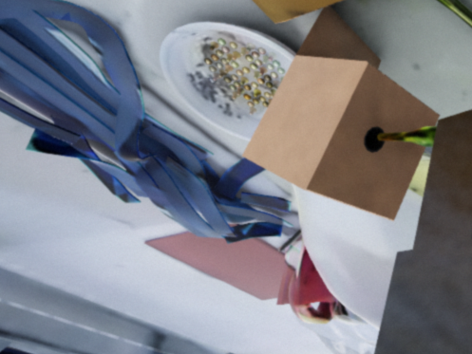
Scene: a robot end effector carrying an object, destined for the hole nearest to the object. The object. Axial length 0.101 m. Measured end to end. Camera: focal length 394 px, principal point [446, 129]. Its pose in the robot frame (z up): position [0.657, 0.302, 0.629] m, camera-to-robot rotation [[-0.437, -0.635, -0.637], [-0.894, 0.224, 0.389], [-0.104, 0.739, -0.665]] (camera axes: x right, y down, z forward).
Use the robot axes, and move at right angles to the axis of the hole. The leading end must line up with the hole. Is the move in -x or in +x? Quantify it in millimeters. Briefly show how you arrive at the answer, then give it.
Move down in the image ≈ 1.7 mm, along [-0.44, 0.44, 0.78]
Move away from the camera ≈ -0.1 mm, along [-0.90, -0.21, -0.38]
x: 1.7 × -0.44 + -0.1 × -0.9 = -0.7 mm
Final answer: -x, 0.7 mm

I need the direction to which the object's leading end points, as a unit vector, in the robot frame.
[-0.03, 0.96, -0.29]

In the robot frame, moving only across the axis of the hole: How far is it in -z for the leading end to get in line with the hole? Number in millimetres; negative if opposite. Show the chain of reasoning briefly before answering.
Move down in the image ≈ 1.7 mm, along [-0.44, 0.44, 0.78]
Move away from the camera ≈ -0.1 mm, along [-0.90, -0.21, -0.38]
z: 1.7 × 0.78 + -0.1 × -0.38 = 1.4 mm
Final answer: -1.4

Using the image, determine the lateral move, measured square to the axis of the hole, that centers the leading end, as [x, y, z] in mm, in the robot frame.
[-0.7, 0.7, 1.3]

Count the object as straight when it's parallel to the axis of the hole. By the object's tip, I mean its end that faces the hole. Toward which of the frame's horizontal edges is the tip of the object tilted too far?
Toward the bottom edge

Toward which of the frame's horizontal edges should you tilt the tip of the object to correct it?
Toward the top edge
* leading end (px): [380, 136]
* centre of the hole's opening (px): [374, 139]
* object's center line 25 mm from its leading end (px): [426, 136]
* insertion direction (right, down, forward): [-0.73, -0.17, 0.66]
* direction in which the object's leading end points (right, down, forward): [-0.81, 0.02, 0.58]
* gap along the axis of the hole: 2.7 mm
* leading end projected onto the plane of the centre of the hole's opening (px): [376, 135]
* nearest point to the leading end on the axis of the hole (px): [378, 140]
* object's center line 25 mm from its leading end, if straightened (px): [420, 148]
